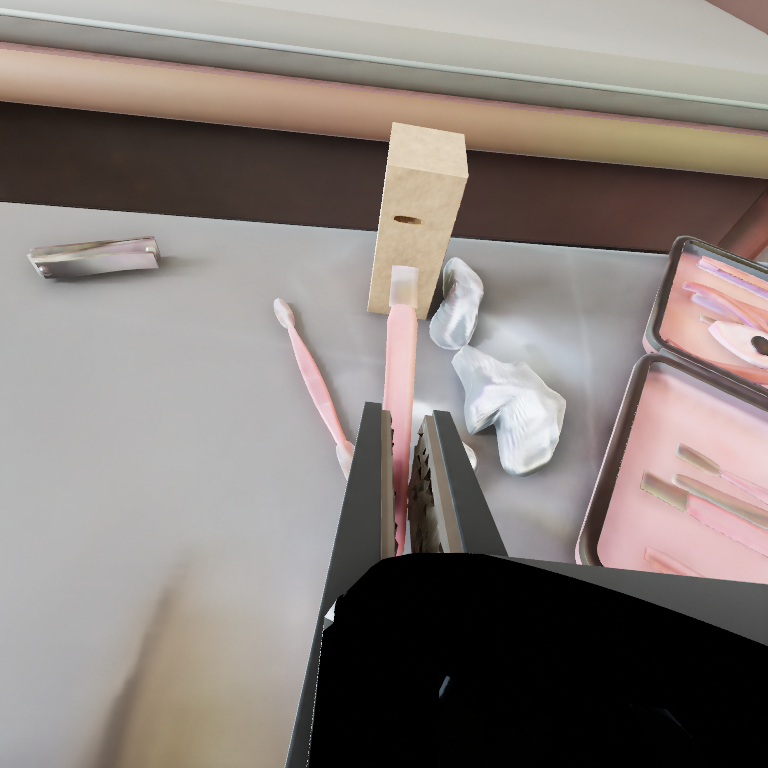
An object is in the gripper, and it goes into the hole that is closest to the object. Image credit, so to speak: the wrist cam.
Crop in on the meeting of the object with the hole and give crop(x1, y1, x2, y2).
crop(310, 180, 520, 390)
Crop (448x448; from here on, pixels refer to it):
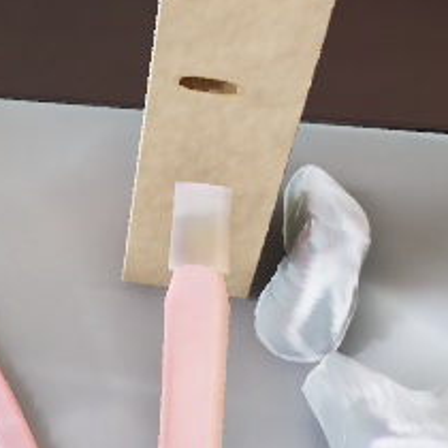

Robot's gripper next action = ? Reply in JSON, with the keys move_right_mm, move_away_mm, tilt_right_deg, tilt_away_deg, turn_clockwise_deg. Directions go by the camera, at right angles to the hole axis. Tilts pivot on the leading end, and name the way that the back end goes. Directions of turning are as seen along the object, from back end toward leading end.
{"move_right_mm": 0.0, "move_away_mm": -3.1, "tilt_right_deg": 0, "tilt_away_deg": -15, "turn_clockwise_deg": 0}

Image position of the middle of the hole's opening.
(209, 85)

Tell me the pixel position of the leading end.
(203, 186)

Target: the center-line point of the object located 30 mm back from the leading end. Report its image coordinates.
(193, 369)

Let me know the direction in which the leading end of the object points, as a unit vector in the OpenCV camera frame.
[0.06, -0.93, 0.37]

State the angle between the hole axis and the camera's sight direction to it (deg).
32°

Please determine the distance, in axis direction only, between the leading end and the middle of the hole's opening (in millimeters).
21.6 mm

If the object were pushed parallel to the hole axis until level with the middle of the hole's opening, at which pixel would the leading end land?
(208, 102)

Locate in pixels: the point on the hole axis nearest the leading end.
(204, 169)

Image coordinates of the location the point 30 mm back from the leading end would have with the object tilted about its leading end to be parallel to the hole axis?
(194, 334)

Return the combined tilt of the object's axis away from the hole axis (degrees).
15°
